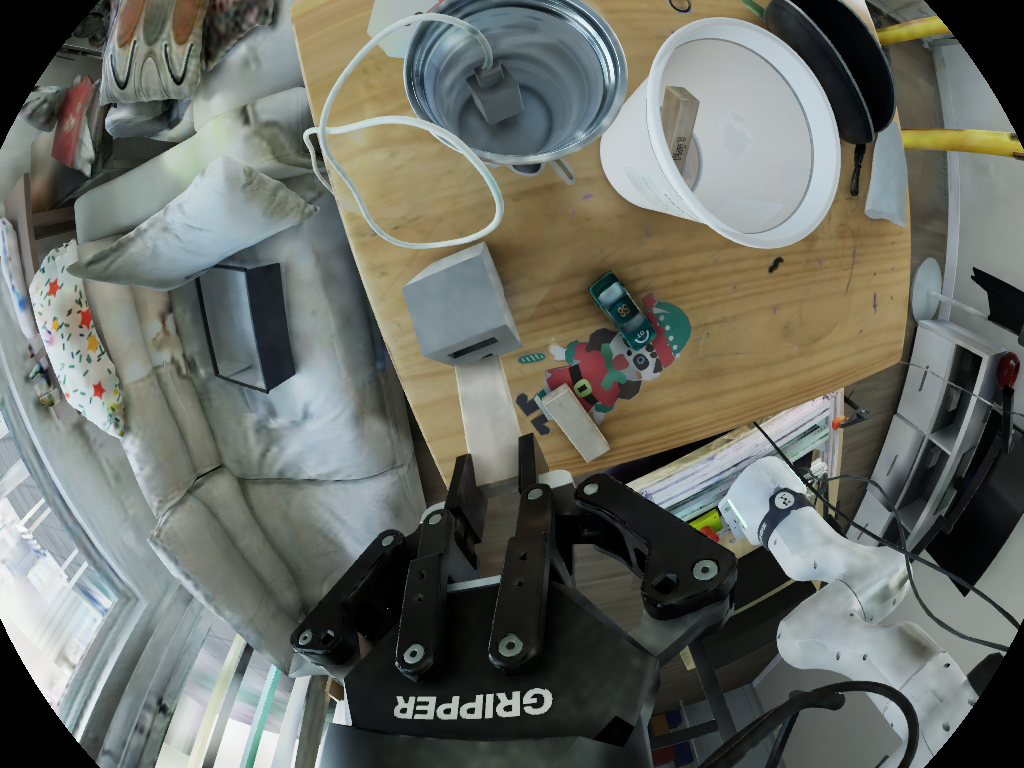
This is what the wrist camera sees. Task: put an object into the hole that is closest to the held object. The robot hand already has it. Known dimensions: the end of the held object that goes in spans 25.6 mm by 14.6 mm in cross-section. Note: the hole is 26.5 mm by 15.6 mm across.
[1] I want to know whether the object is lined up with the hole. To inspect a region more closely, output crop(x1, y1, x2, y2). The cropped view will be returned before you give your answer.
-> crop(320, 320, 570, 570)
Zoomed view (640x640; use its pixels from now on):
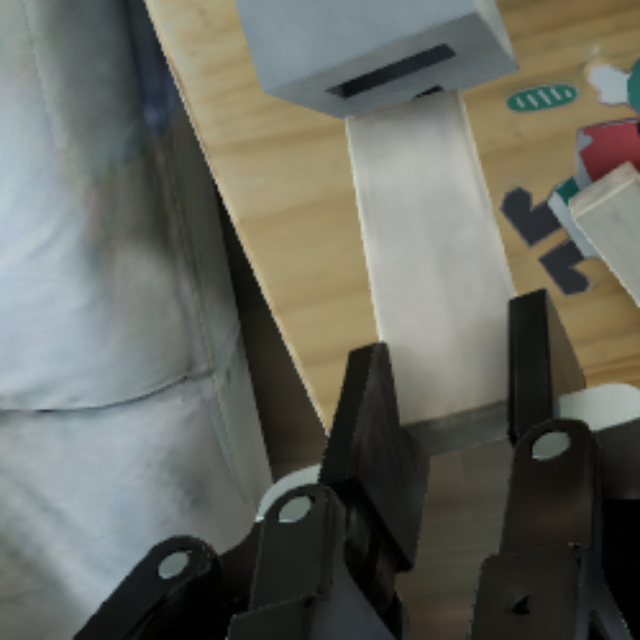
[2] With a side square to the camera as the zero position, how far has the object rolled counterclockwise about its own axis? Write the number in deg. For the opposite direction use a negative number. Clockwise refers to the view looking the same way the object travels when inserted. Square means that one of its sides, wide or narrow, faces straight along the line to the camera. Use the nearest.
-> 4
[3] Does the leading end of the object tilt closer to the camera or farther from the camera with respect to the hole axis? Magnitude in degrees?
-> Farther, 37°
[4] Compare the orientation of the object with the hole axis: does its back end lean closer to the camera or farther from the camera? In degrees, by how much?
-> Closer, 37°
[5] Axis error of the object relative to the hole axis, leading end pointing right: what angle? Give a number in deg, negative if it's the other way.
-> 5
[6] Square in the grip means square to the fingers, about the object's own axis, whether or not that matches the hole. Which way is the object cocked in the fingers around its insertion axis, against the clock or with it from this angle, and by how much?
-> With the clock, 11°
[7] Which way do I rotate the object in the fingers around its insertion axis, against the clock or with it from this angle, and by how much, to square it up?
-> Against the clock, 11°
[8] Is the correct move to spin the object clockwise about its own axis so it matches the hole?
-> No
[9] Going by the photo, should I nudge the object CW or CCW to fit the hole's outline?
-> Nudge it 10° CCW.
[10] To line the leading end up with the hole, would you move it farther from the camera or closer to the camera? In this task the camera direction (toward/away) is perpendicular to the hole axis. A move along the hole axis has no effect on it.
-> Closer
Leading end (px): (408, 123)
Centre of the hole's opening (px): (392, 72)
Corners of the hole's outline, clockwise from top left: (324, 90), (445, 42), (458, 55), (345, 99)
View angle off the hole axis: 78°
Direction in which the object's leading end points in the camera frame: [-0.20, -0.72, 0.67]
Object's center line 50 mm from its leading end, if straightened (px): (485, 339)
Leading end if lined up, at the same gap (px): (407, 113)
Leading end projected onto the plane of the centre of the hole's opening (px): (394, 83)
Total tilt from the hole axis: 37°
